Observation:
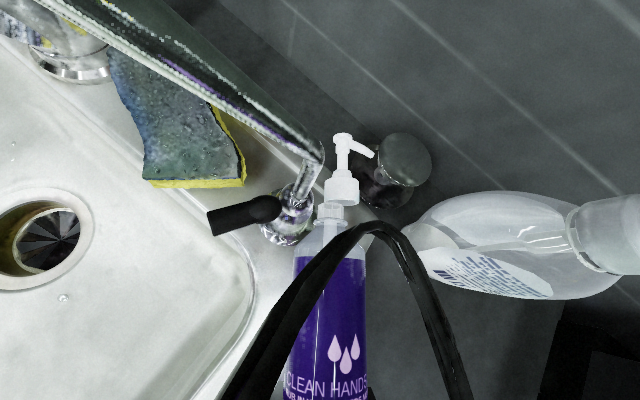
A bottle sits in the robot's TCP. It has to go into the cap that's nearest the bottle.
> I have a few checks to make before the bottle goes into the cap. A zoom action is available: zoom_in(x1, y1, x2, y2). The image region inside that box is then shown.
zoom_in(290, 160, 390, 260)
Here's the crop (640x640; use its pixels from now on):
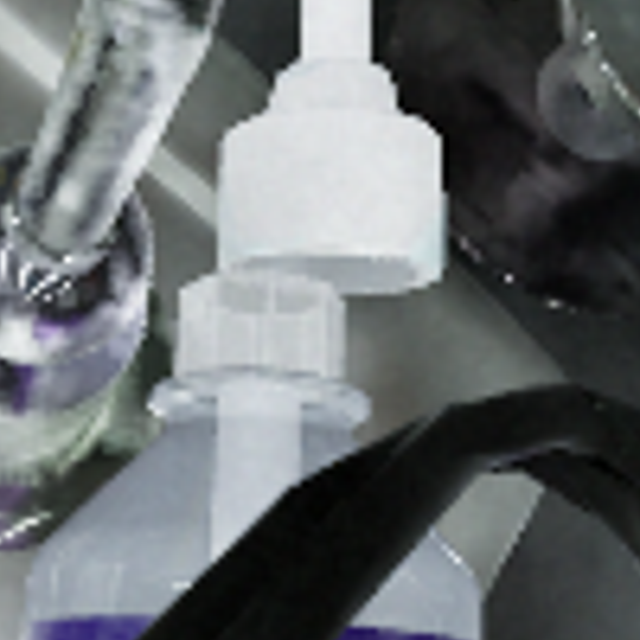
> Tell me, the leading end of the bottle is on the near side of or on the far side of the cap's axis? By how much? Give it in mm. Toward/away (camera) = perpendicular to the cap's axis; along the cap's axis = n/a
Unclear from this view: somewhere between 8.0 mm to the near side and 6.0 mm to the far side. A closer look or another angle would help.
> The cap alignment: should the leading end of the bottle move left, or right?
Right
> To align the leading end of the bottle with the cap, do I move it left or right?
Right
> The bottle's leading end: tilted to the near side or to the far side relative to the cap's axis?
Far side
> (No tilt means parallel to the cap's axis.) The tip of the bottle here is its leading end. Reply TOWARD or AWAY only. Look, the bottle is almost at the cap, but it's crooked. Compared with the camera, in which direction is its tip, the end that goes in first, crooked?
AWAY
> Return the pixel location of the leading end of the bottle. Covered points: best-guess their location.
(261, 295)
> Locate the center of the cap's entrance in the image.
(329, 272)
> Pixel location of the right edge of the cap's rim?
(421, 274)
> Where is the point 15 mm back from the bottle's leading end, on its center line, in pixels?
(257, 426)
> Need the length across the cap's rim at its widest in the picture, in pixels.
182
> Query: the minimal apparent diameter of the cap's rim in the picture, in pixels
39
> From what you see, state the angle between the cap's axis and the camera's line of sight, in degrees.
77
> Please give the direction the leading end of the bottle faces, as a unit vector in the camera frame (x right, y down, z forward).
[0.05, -0.95, 0.32]
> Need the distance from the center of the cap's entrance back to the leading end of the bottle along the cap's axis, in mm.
2.1
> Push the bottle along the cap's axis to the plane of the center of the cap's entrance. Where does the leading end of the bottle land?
(262, 278)
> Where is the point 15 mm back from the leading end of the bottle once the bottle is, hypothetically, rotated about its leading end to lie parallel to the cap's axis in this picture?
(258, 428)
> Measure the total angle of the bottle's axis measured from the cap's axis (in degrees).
6
